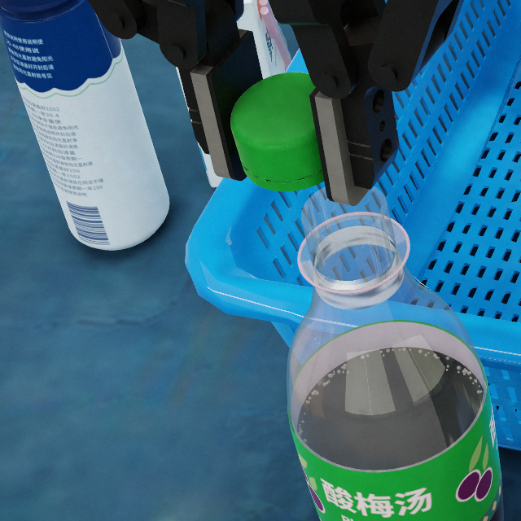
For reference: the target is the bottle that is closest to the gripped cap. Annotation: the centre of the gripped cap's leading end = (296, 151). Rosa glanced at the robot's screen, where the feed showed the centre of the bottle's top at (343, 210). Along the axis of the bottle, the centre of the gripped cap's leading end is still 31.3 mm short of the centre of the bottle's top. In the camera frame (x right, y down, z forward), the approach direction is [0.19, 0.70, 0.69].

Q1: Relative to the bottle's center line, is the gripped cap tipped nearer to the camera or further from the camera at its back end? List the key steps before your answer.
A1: If it were straight, the gripped cap would be seen about 49° from end-on
It's seen about 47° from end-on
Its back end leans 49 - 47 = 2° nearer to the camera, so its lower end points further from the camera
Final answer: Nearer

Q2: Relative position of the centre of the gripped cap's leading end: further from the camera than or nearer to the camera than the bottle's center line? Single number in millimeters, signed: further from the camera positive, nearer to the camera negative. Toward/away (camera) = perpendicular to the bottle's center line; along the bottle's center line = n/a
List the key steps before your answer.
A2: Lower end at (296, 151), bottle at (343, 210)
Gap along the axis ≈ 31.3 mm
Pushed straight on, it lands at (316, 232)
Its miss has a component of 15.2 px nearer to the camera
Scale that way ≈ 2.4 px/mm
Offset = 15.2 / 2.4 = 6.3 mm
Final answer: -6.3

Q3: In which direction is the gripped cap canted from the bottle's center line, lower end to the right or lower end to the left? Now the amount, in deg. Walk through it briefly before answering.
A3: Lower end at (296, 151)
10 mm back along its center line: (288, 125)
If it were straight, that would be at (289, 124)
The difference has a component of 1.7 px to the left
At about 3.72 px/mm, that's 1.7 / 3.72 = 0.5 mm
Its back end leans asin(0.5 / 10) = 3° that way, so its lower end points to the right
Final answer: Right, 3 degrees
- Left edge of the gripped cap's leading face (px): (242, 166)
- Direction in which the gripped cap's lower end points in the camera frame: [0.23, 0.66, 0.71]
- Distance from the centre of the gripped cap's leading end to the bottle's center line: 10.9 mm
